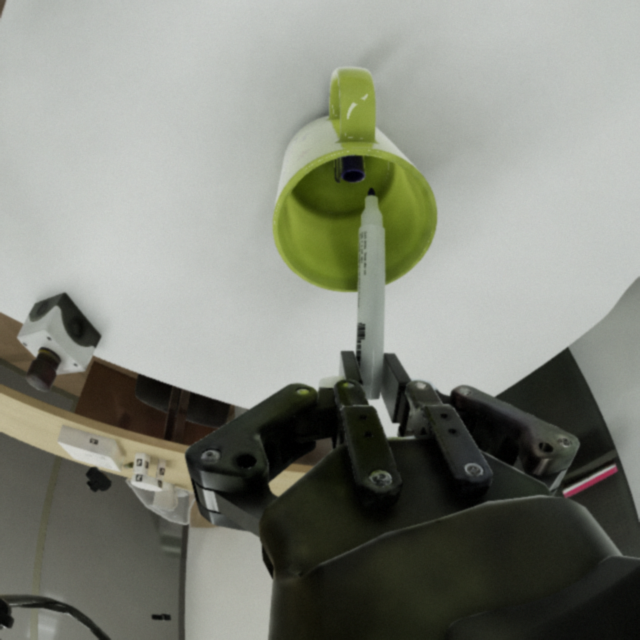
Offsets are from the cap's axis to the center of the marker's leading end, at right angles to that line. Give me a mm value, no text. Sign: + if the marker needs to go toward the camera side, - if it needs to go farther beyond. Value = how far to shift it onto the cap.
-3.6

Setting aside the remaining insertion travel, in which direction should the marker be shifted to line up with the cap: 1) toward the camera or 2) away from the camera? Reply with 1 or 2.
2

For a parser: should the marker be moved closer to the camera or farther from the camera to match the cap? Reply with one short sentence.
It should be moved farther from the camera.

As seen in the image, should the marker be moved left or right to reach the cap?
Left

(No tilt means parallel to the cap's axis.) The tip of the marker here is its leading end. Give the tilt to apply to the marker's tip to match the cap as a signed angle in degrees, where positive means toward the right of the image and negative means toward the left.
-3.8°

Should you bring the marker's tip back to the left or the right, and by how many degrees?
The left, 3.8°
